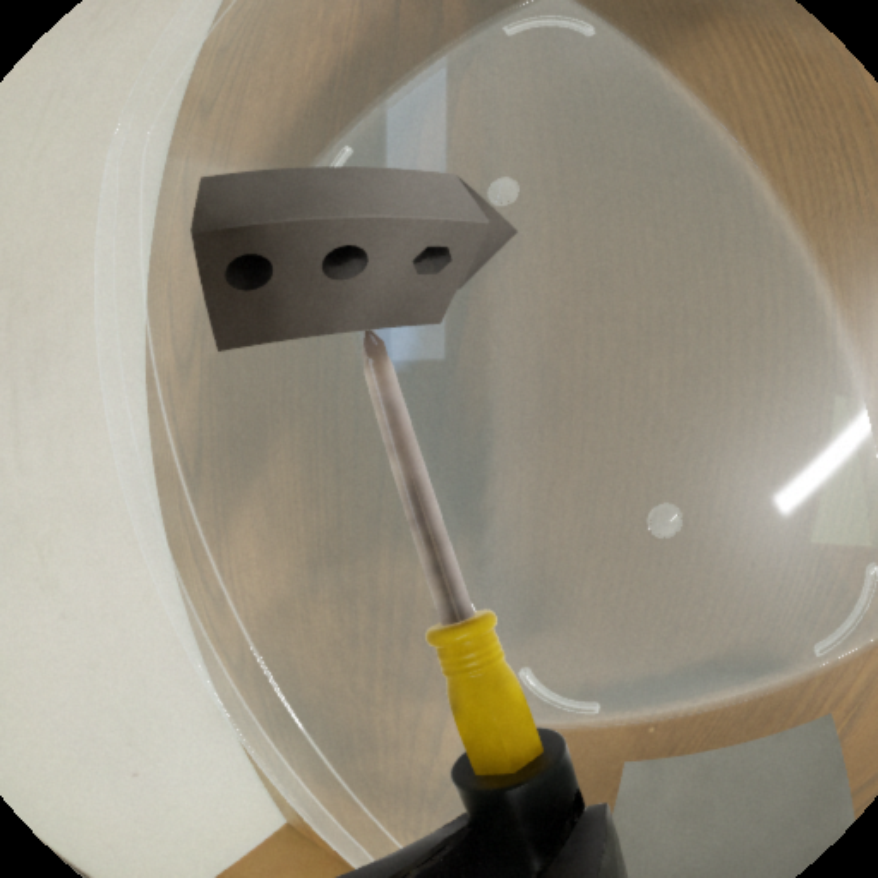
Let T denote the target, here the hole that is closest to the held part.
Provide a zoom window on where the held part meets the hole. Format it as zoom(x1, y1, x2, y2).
zoom(210, 190, 540, 520)
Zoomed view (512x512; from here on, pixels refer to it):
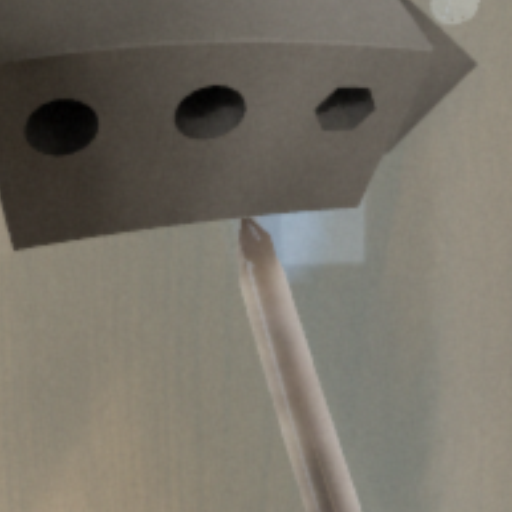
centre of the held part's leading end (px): (245, 219)
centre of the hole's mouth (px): (210, 113)
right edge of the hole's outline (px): (245, 102)
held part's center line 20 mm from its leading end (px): (293, 382)
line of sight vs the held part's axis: 54.0 degrees
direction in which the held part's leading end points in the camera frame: [-0.31, -0.90, 0.31]
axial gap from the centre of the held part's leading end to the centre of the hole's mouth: 16.7 mm
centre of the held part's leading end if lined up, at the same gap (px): (239, 212)
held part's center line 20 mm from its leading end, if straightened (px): (295, 380)
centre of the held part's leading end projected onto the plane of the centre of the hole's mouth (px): (215, 121)

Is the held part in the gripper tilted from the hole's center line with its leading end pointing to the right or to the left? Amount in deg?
0.7 degrees right

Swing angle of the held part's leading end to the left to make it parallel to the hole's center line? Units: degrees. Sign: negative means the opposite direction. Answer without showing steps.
0.7
